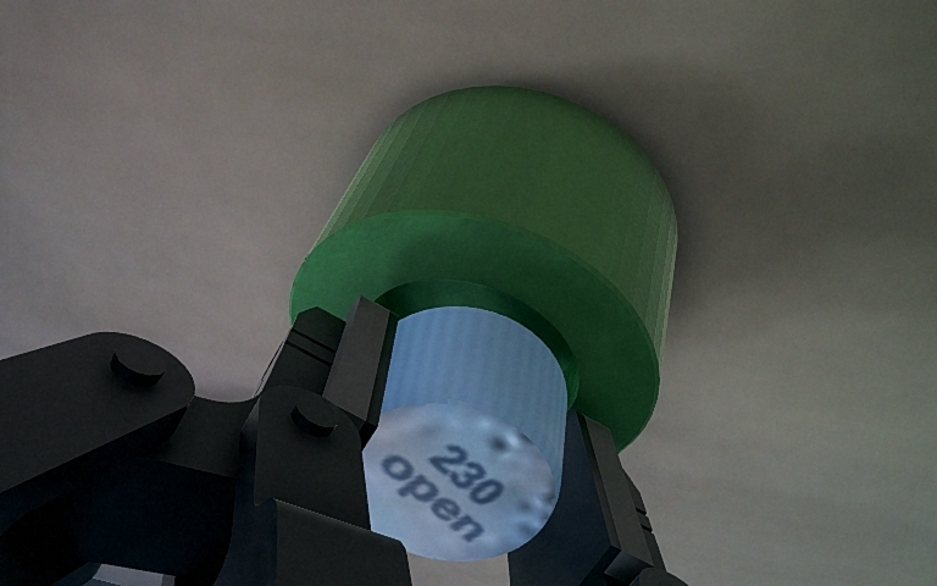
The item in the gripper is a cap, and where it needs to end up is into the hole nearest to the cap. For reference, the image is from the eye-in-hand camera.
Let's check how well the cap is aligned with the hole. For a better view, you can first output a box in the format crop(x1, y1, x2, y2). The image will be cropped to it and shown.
crop(230, 136, 680, 586)
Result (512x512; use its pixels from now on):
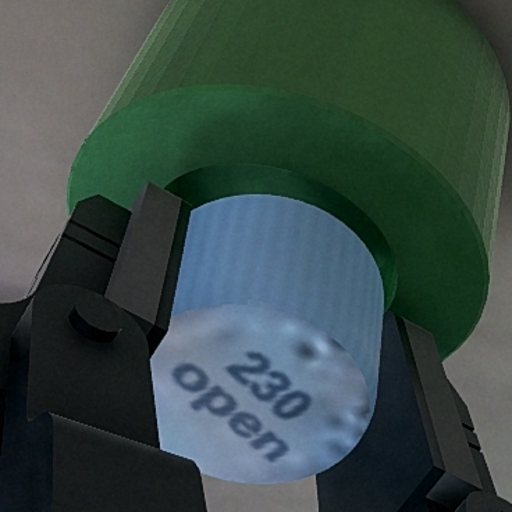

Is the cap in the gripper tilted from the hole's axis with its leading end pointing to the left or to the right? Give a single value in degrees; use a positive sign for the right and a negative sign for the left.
-5

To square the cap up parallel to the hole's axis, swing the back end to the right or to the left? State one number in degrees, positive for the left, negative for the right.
+5

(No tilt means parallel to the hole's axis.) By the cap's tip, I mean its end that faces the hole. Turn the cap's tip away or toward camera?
toward

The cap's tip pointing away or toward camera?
away
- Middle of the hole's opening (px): (268, 260)
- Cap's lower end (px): (265, 288)
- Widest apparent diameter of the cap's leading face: 235 px
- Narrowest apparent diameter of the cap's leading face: 182 px
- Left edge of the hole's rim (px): (146, 218)
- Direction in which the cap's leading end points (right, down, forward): [0.11, -0.54, 0.84]
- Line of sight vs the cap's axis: 40°
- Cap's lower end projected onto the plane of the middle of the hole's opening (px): (274, 262)
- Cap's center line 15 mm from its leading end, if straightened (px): (237, 371)
